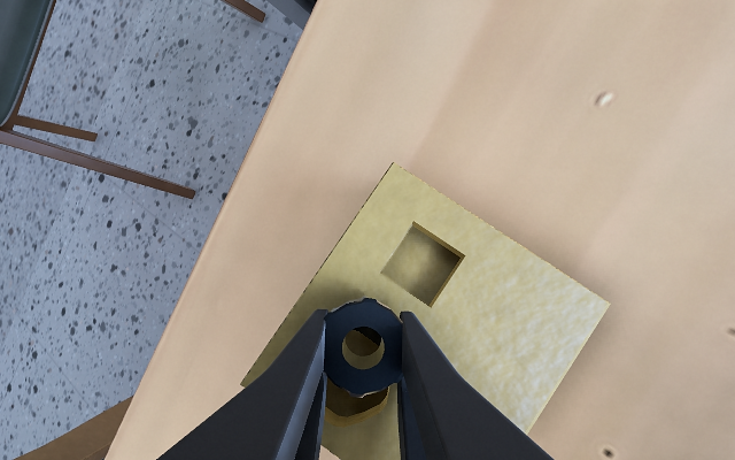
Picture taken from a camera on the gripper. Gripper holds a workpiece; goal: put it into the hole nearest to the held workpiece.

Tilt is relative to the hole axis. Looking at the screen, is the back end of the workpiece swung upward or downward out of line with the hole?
downward
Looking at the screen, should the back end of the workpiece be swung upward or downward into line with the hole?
upward
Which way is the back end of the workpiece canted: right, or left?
It's canted right.
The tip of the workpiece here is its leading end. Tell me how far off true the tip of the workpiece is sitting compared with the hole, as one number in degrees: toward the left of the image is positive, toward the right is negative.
4°
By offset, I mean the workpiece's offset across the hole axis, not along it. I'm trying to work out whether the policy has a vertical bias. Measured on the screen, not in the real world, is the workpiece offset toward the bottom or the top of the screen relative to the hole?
Top
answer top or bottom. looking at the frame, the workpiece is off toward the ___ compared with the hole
top
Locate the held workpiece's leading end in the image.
[363, 337]
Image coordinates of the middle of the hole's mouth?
[345, 377]
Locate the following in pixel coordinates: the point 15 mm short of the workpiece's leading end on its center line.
[363, 347]
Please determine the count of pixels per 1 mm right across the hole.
3.9
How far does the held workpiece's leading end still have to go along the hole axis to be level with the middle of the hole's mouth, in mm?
Hard to tell when looking along the axis: about 0 to 13 mm. A side view would help.
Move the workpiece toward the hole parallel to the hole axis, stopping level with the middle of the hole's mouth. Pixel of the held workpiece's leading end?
[363, 336]
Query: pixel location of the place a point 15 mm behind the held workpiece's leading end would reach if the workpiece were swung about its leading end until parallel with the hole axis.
[358, 345]
